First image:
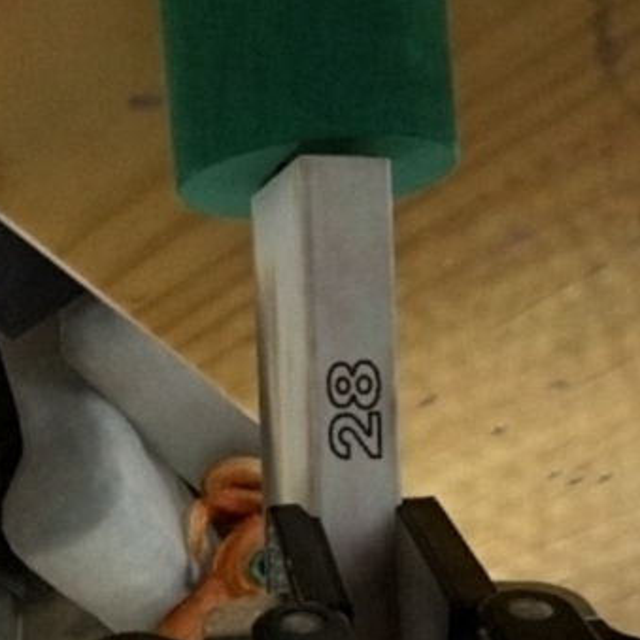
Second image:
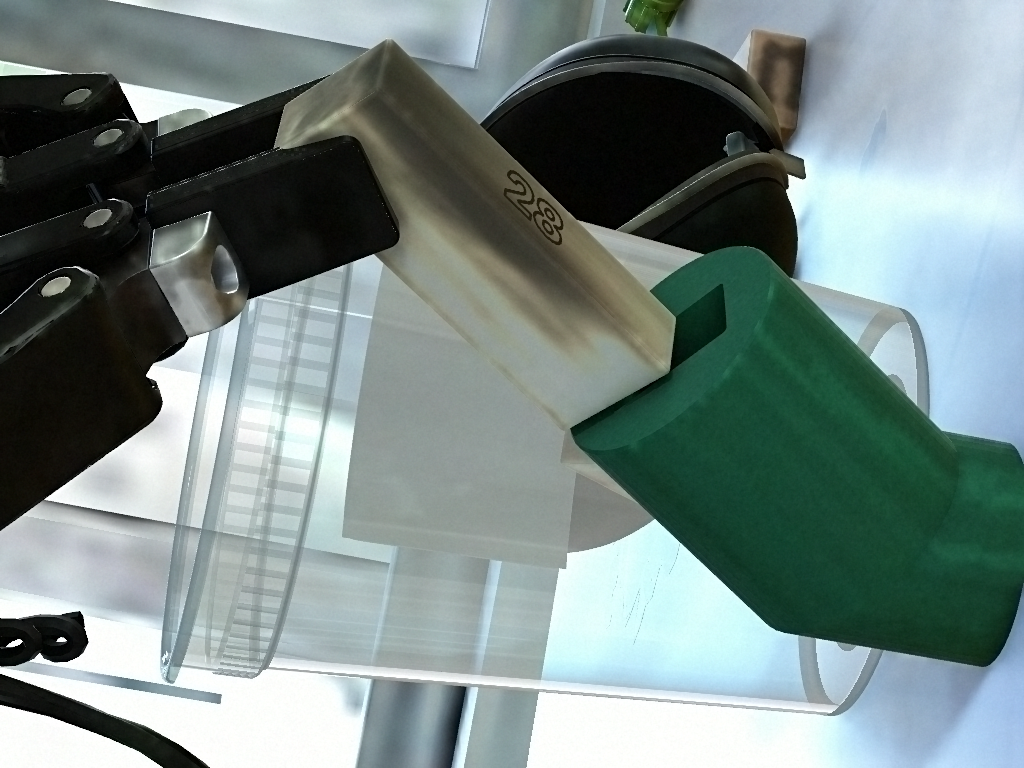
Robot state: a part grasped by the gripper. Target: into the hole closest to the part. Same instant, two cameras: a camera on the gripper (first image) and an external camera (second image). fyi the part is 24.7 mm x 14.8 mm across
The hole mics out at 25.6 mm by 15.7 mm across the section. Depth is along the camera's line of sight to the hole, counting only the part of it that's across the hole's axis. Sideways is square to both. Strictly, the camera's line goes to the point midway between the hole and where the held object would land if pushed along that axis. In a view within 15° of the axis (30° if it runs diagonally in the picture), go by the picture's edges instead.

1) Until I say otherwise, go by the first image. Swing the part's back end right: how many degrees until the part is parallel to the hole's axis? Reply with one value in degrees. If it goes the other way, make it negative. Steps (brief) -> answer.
Leading end at (316, 177)
50 mm back along its center line: (328, 494)
If it were straight, that would be at (344, 493)
The difference has a component of 16.2 px left
At about 6.33 px/mm, that's 16.2 / 6.33 = 2.6 mm
Its back end leans asin(2.6 / 50) = 3° that way, so its leading end points right
Answer: 3
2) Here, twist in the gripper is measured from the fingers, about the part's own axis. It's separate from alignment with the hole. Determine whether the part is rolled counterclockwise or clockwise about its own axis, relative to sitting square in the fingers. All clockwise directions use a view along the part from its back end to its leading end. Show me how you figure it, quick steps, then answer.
Across its leading end, its midline runs from (272, 176) to (360, 178)
Square in the fingers, that would run from (269, 179) to (363, 175)
So it's rolled about 12° clockwise
Answer: Clockwise
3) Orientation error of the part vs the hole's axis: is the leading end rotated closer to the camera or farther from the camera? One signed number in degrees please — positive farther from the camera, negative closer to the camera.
-1
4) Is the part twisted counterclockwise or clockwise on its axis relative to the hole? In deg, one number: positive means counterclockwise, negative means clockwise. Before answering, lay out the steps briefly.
Across its leading end, its midline runs from (272, 176) to (360, 178)
Matched to the hole, that would run from (270, 178) to (362, 176)
So it's rolled about 11° clockwise
Answer: -11
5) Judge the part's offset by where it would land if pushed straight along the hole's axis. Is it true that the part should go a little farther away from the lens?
Yes
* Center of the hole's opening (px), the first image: (315, 182)
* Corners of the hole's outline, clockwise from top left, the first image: (279, 162), (379, 154), (346, 199), (259, 206)
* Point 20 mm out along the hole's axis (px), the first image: (326, 302)
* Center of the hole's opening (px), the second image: (668, 347)
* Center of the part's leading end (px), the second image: (620, 375)
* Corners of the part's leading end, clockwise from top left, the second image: (571, 378), (678, 317), (671, 373), (562, 434)
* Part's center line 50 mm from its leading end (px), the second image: (430, 193)
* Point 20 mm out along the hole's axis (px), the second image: (592, 273)
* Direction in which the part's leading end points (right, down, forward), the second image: [0.65, 0.61, 0.45]
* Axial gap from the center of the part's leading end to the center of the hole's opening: 1.8 mm
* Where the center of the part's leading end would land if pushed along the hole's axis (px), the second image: (627, 382)
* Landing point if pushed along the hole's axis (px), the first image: (315, 165)
